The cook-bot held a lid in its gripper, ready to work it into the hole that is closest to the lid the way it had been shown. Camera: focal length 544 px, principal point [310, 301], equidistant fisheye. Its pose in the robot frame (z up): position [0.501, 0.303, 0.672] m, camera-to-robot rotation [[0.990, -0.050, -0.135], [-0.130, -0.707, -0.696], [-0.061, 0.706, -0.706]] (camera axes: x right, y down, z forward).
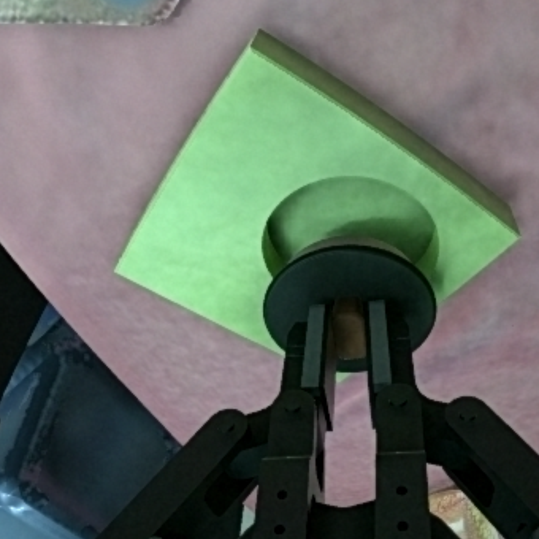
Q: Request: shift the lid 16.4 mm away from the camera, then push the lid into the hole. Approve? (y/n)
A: No. That move goes the wrong way. Shift the lid 16.4 mm toward the camera. Then push it straight in.

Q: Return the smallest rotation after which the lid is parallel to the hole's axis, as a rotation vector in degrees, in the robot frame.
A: [2, -1, 0]

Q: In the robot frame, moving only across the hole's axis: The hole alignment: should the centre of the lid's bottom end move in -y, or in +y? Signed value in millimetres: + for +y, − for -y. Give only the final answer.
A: +16.3

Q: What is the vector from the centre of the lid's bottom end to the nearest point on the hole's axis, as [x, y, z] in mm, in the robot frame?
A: [1.6, 16.3, 0.0]
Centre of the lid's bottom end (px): [349, 291]
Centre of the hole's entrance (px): [350, 252]
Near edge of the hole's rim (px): [351, 175]
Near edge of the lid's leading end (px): [350, 234]
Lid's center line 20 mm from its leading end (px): [350, 331]
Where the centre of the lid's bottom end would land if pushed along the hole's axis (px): [349, 286]
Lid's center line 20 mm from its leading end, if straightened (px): [348, 332]
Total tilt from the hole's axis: 2 deg
